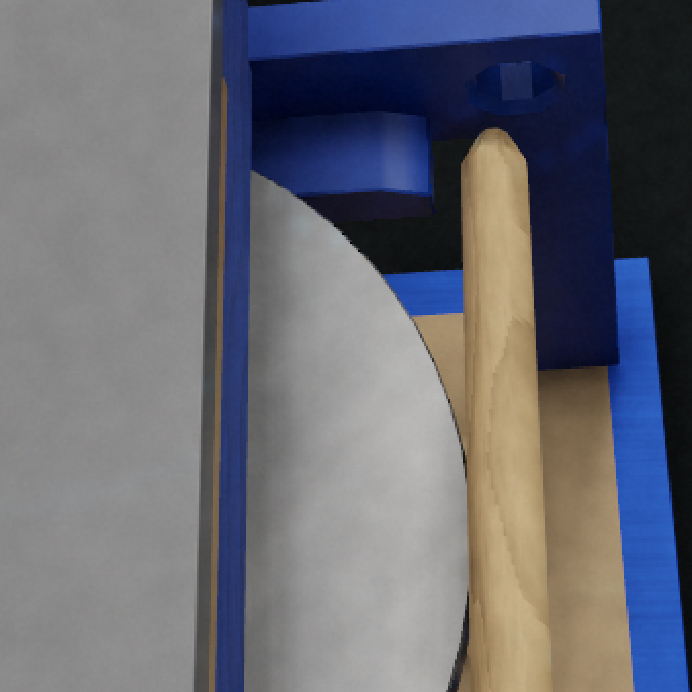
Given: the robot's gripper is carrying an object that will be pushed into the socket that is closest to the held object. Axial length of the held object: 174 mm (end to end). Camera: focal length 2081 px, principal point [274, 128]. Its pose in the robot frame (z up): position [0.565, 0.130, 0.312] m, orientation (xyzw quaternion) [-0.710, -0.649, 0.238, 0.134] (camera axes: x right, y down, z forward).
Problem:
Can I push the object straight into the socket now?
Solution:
Not yet. Swing the object's tail end 14 degrees away from the viewer, pivoting on its leading end. Shift the object 3.1 mm to the right and 6.9 mm toward the viewer. Then slide it straight in.
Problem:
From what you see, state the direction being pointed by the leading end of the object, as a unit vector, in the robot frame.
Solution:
[-0.97, 0.05, -0.24]
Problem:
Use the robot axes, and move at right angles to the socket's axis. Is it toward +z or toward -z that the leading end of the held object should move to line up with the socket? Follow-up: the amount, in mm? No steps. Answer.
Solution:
6.8 mm +z
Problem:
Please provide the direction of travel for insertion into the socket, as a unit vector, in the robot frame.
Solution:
[-1.00, 0.05, 0.01]
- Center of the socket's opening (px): [515, 88]
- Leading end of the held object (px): [493, 136]
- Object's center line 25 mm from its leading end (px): [498, 291]
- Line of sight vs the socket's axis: 59 degrees
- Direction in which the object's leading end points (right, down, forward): [0.05, -0.72, 0.69]
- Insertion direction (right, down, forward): [0.00, -0.87, 0.50]
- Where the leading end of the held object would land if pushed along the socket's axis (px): [492, 118]
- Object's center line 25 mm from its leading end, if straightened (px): [503, 319]
